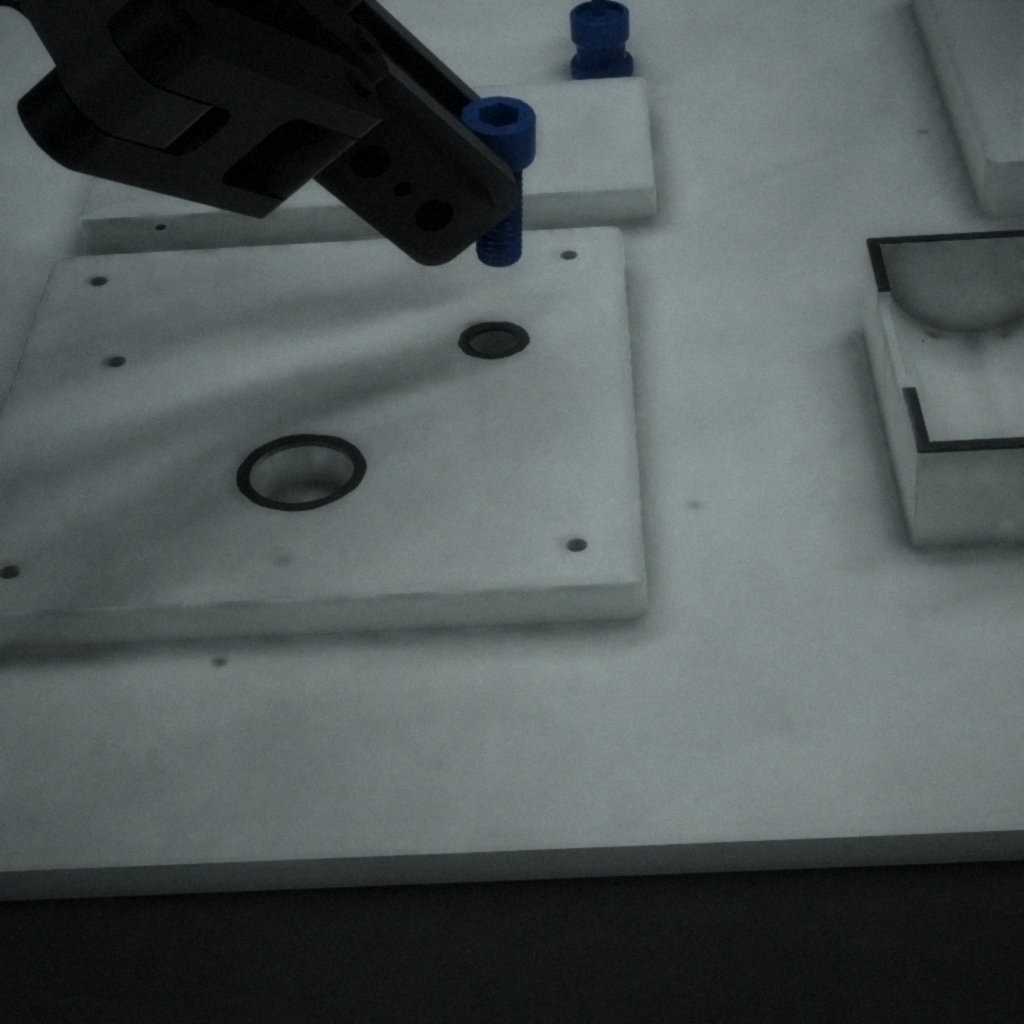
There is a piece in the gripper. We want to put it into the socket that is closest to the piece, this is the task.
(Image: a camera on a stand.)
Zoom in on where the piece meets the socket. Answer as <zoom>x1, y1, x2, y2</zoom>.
<zoom>320, 40, 700, 420</zoom>
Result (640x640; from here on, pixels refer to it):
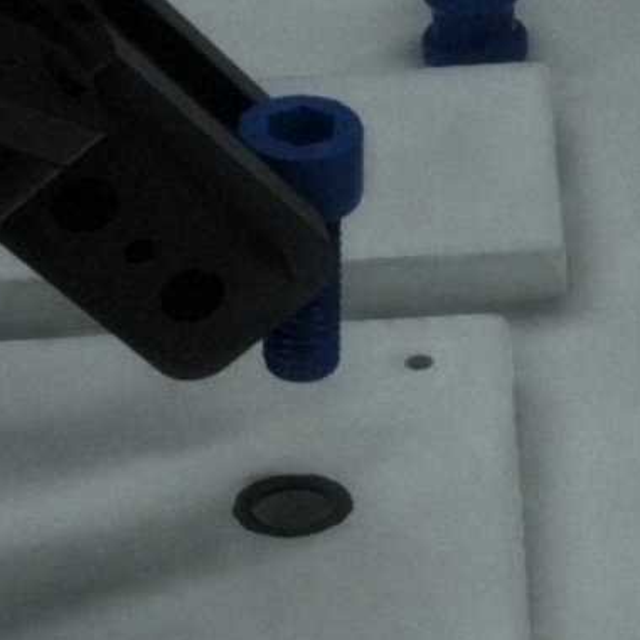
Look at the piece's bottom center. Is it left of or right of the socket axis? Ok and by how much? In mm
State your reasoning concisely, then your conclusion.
Bottom at (301, 360), socket at (292, 505)
Gap along the axis ≈ 15.3 mm
Pushed straight in, it lands at (311, 484)
Its miss has a component of 20.4 px right
Scale that way ≈ 9.34 px/mm
Offset = 20.4 / 9.34 = 2.2 mm
=> right, 2.2 mm
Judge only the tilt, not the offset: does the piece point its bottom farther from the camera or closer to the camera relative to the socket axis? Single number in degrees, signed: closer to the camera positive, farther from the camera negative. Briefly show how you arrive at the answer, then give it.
Bottom at (301, 360)
20 mm back along its center line: (300, 197)
If it were straight, that would be at (287, 189)
The difference has a component of 7.5 px closer to the camera
At about 4.58 px/mm, that's 7.5 / 4.58 = 1.6 mm
Its upper end leans asin(1.6 / 20) = 5° that way, so its bottom points farther from the camera
=> -5
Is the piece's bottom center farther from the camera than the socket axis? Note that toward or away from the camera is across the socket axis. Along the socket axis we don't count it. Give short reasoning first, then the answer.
Bottom at (301, 360), socket at (292, 505)
Gap along the axis ≈ 15.3 mm
Pushed straight in, it lands at (311, 484)
Its miss has a component of 18.9 px farther from the camera
Scale that way ≈ 4.96 px/mm
Offset = 18.9 / 4.96 = 3.8 mm
=> yes
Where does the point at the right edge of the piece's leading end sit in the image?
(340, 359)
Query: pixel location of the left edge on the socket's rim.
(251, 508)
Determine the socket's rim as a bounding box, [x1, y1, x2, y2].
[251, 483, 333, 527]
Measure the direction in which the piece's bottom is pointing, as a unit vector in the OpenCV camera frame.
[0.00, 0.75, 0.66]
